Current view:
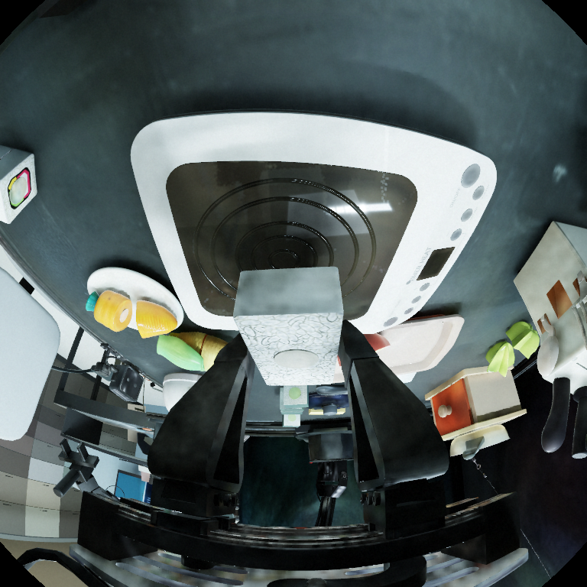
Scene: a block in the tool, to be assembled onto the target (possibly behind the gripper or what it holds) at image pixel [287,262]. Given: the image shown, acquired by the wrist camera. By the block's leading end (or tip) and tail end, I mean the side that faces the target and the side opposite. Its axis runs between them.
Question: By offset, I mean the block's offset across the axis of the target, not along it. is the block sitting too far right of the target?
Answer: yes
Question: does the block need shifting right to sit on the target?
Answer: no
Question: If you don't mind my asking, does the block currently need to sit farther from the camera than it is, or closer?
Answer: closer
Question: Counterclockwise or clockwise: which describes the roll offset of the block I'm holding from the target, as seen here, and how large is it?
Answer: Counterclockwise, 8°.
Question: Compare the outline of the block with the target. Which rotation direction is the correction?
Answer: Clockwise
